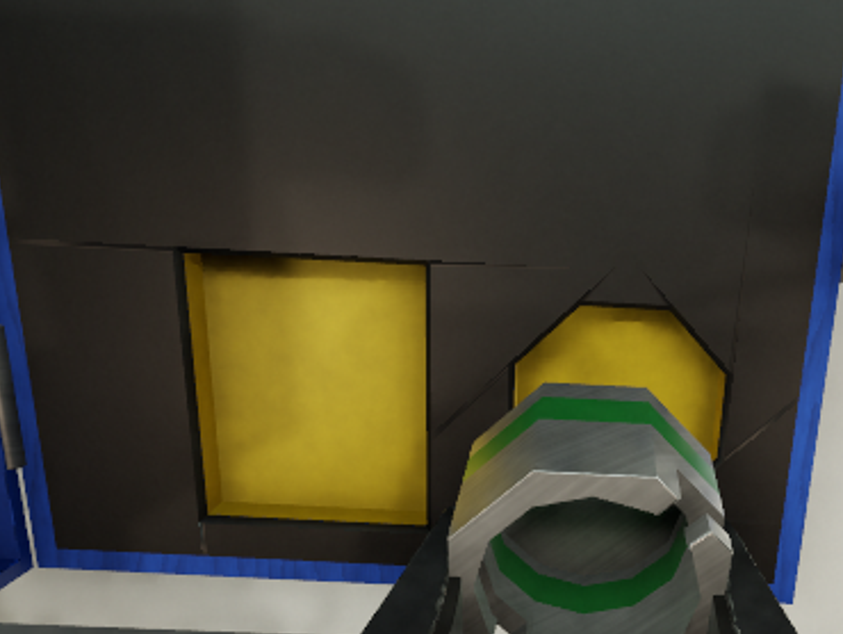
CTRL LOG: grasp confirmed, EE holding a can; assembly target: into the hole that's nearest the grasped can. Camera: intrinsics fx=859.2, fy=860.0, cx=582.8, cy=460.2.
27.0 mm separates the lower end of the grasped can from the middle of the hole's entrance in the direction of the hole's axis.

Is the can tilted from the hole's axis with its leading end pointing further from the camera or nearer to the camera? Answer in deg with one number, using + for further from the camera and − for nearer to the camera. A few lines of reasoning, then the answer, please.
If it were straight, the can would be seen about 21° from end-on
It's seen about 31° from end-on
Its tail end leans 31 - 21 = 10° further from the camera, so its leading end points nearer to the camera
Answer: -10
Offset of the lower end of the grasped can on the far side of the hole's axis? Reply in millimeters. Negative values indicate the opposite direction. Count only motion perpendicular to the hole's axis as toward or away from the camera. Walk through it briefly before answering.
Leading end at (589,489), hole at (616,414)
Gap along the axis ≈ 27.0 mm
Pushed straight in, it lands at (588,444)
Its miss has a component of 27.9 px further from the camera
Scale that way ≈ 4.6 px/mm
Offset = 27.9 / 4.6 = 6.1 mm
Answer: 6.1
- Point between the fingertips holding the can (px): (587,533)
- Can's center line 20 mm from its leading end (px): (588,554)
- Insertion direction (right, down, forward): [0.00, -0.32, 0.95]
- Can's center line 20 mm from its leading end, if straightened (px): (589,533)
